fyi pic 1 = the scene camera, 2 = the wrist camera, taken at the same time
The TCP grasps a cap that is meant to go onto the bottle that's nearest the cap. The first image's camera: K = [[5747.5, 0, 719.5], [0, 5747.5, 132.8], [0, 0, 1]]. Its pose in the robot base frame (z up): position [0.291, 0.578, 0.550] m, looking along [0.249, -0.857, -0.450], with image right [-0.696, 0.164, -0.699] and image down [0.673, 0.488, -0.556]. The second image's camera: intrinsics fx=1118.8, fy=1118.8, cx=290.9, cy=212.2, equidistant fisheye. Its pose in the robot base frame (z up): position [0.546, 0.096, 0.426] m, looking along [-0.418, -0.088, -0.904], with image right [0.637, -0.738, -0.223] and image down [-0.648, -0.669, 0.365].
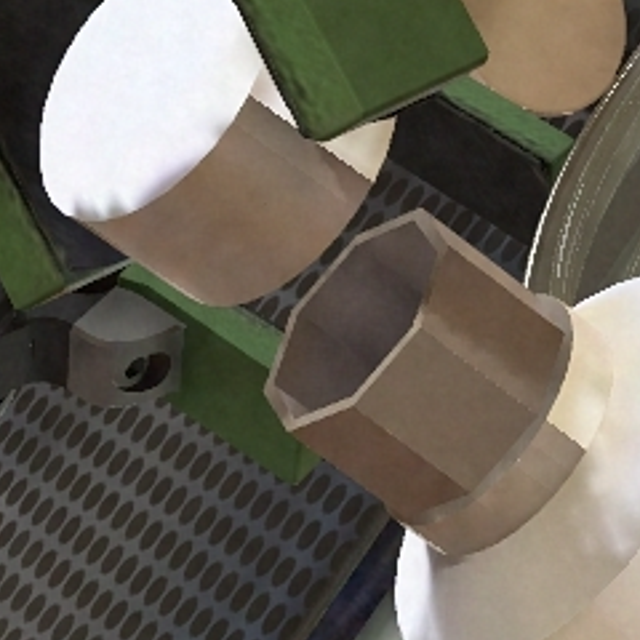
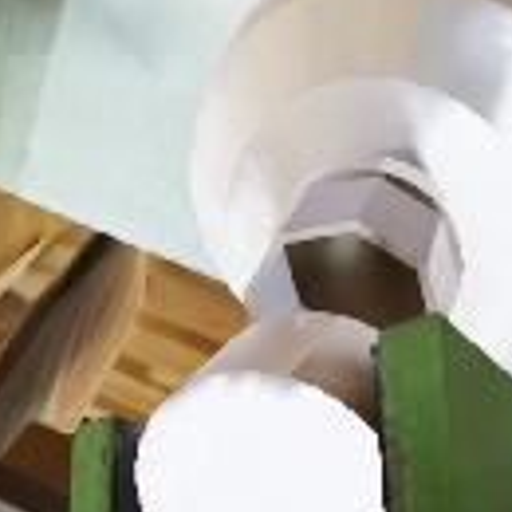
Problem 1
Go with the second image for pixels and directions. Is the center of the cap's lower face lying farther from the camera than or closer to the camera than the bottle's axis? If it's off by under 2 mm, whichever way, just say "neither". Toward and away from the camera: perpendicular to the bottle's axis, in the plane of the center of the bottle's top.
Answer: farther

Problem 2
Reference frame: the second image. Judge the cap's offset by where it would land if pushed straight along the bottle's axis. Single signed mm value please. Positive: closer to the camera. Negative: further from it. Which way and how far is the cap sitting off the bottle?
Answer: -8.3

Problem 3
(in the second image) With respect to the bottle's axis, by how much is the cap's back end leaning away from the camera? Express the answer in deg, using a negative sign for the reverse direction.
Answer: -2

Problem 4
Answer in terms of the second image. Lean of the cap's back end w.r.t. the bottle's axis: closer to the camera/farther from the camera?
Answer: closer
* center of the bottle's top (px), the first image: (353, 318)
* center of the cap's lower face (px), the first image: (280, 166)
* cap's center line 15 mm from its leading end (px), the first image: (179, 95)
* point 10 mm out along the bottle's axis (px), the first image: (282, 265)
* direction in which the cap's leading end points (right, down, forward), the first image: [0.64, 0.49, 0.59]
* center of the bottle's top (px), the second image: (342, 315)
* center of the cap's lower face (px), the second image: (324, 435)
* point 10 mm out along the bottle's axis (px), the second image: (327, 351)
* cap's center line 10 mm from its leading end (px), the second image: (295, 472)
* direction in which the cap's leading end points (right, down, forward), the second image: [0.36, -0.27, 0.89]
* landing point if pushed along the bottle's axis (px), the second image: (346, 375)
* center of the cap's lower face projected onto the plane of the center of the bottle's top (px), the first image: (387, 246)
